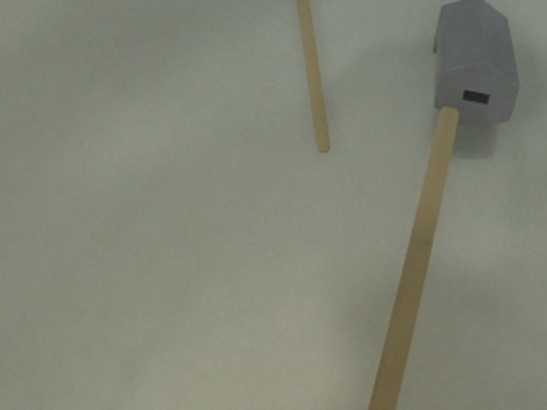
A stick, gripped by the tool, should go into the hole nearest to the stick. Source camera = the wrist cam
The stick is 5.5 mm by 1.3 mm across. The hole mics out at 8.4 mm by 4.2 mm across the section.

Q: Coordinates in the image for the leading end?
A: [450, 109]
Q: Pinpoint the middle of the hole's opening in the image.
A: [476, 97]
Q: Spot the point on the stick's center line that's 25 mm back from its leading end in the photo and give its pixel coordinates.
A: [438, 164]
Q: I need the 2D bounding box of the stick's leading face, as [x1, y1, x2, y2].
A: [442, 105, 458, 112]
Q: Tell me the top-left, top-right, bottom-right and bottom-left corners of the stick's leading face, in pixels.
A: [442, 105], [458, 109], [457, 112], [442, 108]
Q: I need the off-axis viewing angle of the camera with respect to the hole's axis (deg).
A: 34.4
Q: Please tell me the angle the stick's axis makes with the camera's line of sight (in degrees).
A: 38.9
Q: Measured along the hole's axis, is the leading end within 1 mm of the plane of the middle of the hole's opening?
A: no
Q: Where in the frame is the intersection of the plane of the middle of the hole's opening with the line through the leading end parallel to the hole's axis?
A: [450, 80]
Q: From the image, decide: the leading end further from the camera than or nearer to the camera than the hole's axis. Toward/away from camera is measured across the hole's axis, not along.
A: nearer
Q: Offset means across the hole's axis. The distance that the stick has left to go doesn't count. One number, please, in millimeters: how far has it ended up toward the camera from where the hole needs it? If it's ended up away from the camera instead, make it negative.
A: +6 mm
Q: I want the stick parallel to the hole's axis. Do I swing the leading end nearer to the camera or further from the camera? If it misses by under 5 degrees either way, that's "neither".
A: neither
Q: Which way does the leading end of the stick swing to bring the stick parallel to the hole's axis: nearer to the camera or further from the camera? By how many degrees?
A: 2.4 degrees further
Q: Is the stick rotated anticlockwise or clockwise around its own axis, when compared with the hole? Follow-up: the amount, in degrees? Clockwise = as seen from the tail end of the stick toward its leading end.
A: Hard to tell from this view: probably between 13.0 degrees clockwise and 16.0 degrees anticlockwise. A closer look or another angle would help.
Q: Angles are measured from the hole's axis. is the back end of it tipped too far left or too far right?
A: left
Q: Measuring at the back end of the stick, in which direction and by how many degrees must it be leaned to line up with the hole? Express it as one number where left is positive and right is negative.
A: -6.6°
